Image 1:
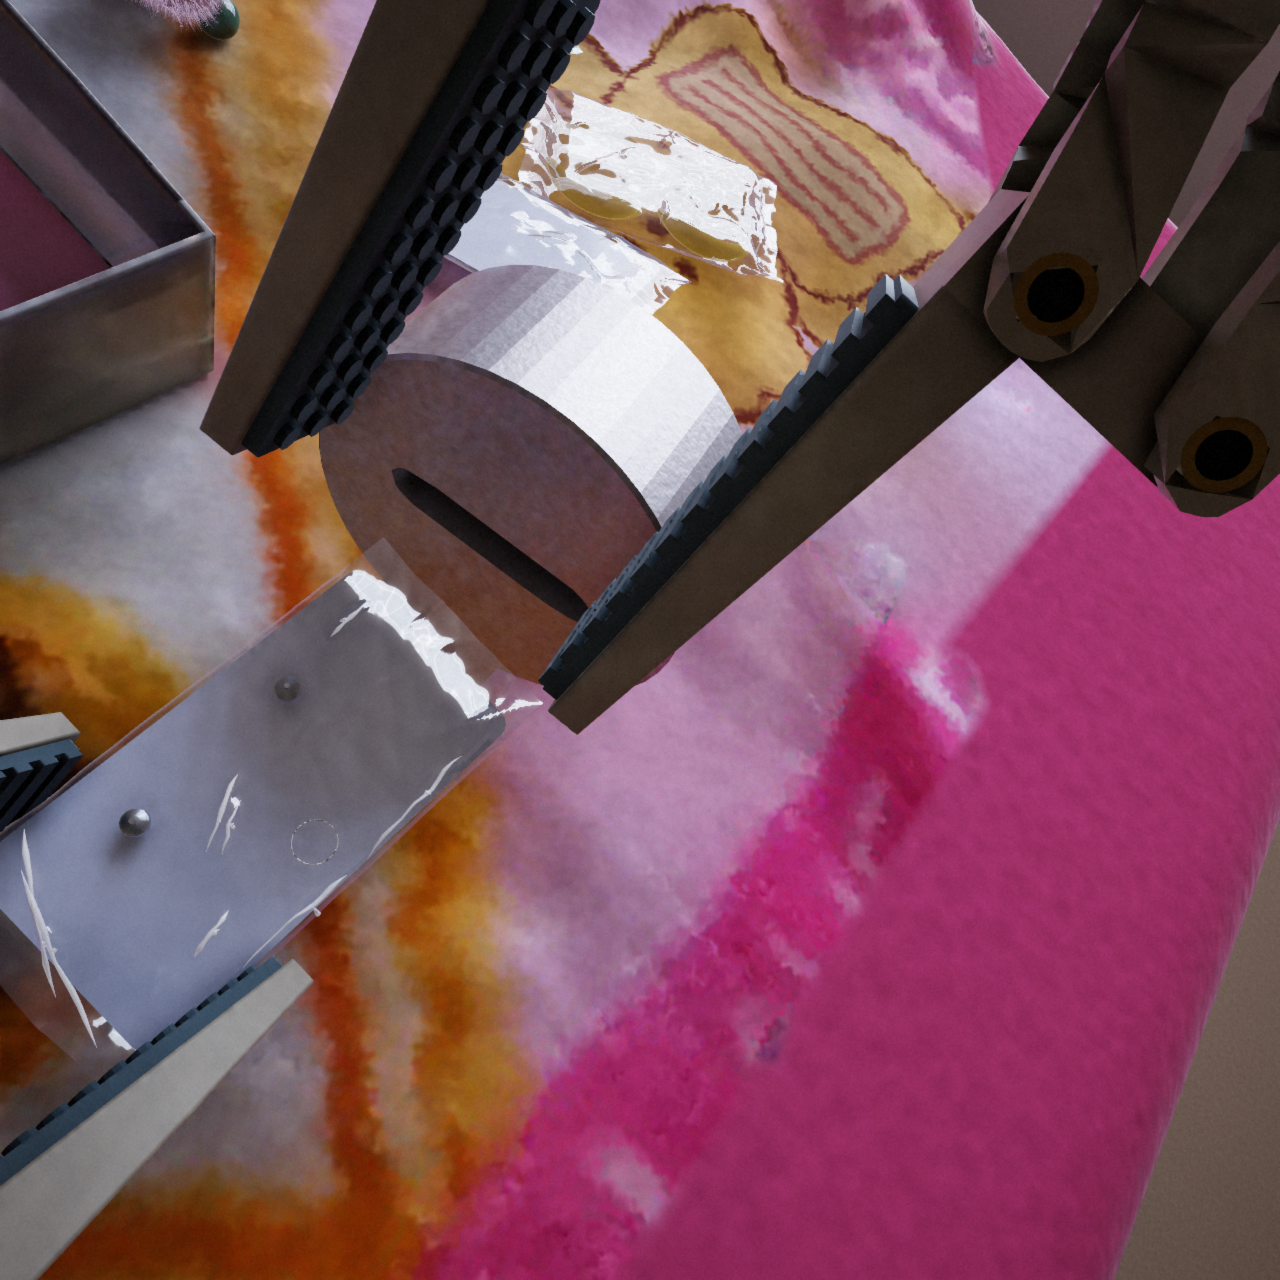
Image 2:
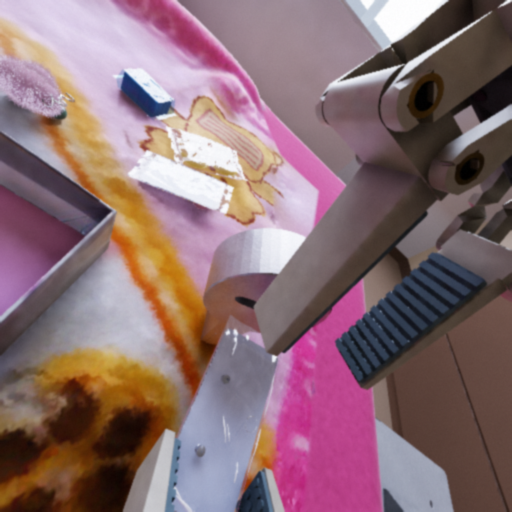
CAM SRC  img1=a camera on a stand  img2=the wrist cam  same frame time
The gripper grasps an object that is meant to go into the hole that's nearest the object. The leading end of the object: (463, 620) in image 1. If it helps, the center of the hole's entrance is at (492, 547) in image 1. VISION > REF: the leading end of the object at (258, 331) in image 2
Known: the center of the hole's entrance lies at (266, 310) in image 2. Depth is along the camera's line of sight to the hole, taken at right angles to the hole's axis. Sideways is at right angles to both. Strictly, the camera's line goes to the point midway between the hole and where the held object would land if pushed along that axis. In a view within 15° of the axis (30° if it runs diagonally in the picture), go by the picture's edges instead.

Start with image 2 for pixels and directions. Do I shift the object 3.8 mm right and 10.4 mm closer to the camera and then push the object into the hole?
No. Swing the object's back end 16° right and 3° closer to the camera, pivoting on its leading end. Then make that move, and push it straight in.
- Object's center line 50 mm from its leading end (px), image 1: (206, 835)
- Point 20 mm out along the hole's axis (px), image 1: (419, 631)
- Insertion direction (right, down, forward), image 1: [0.45, -0.68, 0.58]
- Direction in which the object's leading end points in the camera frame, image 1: [0.67, -0.63, 0.40]
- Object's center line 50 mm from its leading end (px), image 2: (218, 439)
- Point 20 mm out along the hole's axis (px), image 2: (264, 348)
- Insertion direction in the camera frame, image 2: [0.07, -0.78, 0.63]
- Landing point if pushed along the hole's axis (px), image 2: (259, 317)
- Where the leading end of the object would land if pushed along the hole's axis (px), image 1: (489, 589)
